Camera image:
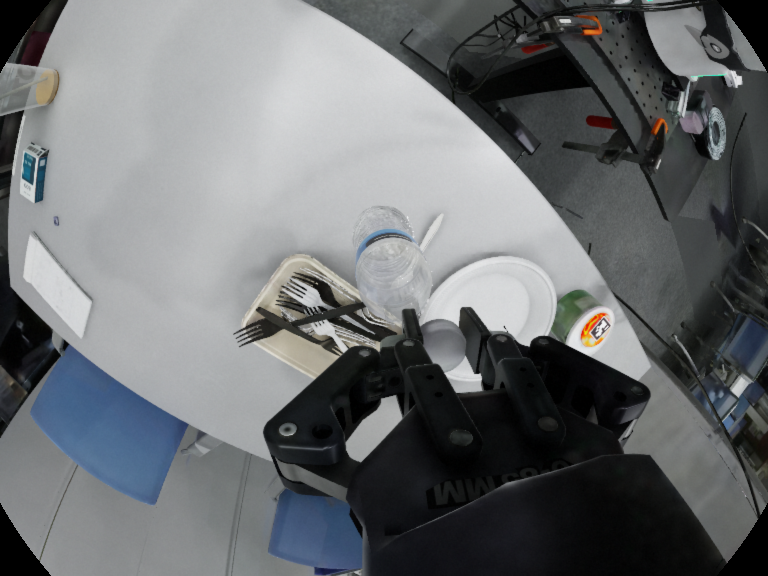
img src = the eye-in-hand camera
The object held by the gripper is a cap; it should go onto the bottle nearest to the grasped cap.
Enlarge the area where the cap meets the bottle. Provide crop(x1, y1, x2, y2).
crop(360, 240, 500, 380)
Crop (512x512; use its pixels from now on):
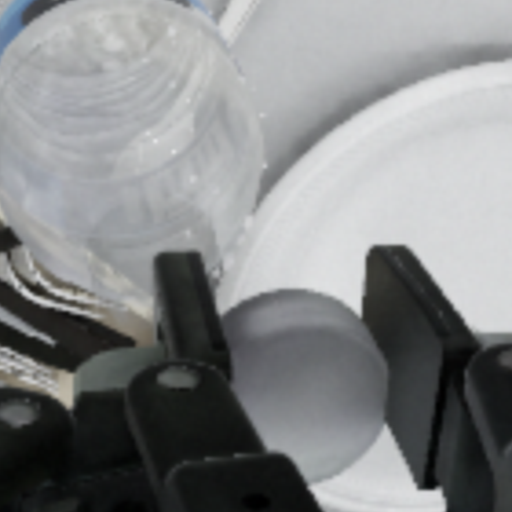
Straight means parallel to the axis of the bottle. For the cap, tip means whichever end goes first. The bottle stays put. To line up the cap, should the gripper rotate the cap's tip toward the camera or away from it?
Rotate the tip 7.3° toward the camera.
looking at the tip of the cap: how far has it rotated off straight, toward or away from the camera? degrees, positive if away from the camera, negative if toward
+7.3°
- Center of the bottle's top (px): (157, 277)
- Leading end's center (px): (281, 370)
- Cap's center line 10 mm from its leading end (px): (294, 404)
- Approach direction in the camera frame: [-0.09, -0.46, 0.88]
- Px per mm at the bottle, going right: 5.5
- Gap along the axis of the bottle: 35.8 mm
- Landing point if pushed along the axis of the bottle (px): (235, 249)
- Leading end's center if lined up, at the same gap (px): (189, 402)
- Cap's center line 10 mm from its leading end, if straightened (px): (296, 411)
